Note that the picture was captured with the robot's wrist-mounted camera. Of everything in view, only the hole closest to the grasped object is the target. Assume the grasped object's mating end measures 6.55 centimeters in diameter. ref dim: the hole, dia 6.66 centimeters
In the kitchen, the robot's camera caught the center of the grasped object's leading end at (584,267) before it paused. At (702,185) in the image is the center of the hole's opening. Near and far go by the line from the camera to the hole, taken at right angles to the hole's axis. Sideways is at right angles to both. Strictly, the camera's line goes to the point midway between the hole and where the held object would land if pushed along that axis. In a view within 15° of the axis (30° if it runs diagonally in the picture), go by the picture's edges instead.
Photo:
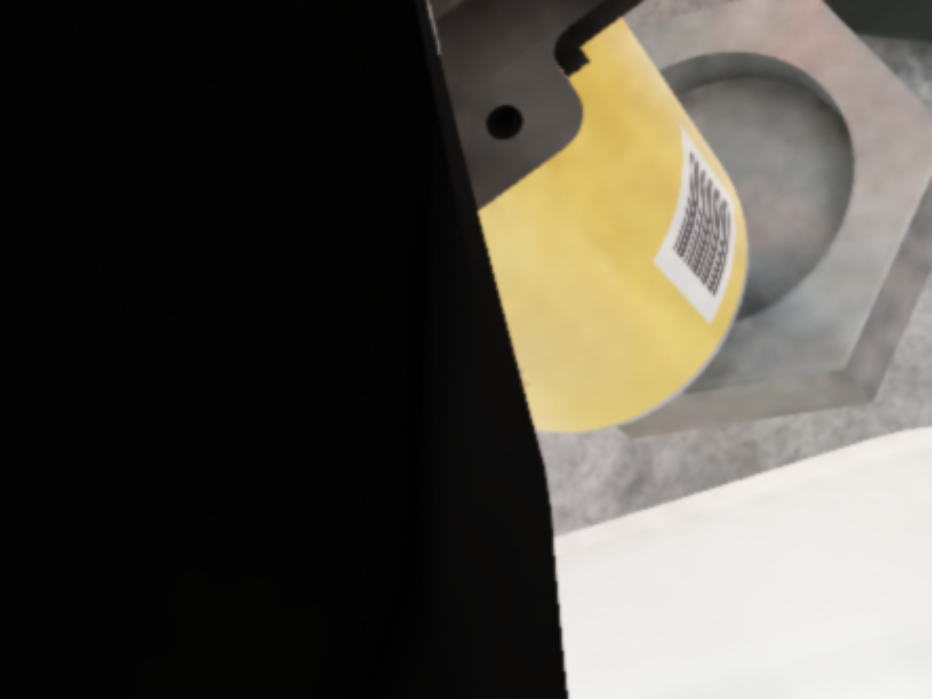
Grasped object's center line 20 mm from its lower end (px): (546,229)
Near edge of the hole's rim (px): (800,282)
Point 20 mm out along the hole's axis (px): (667,142)
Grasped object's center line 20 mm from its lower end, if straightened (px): (538,224)
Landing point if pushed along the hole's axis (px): (642,320)
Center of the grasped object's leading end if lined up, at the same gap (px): (651,122)
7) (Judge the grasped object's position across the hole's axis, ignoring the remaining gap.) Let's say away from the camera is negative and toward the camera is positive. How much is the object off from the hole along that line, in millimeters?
+15 mm
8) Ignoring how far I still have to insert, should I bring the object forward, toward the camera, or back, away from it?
I should bring it back.
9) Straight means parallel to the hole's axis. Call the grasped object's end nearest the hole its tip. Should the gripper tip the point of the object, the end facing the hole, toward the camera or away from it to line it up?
Toward the camera
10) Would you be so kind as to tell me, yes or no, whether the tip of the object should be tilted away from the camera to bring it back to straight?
No
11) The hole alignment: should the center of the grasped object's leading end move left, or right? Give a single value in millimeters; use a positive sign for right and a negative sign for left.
29
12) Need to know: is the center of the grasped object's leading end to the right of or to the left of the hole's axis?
Left
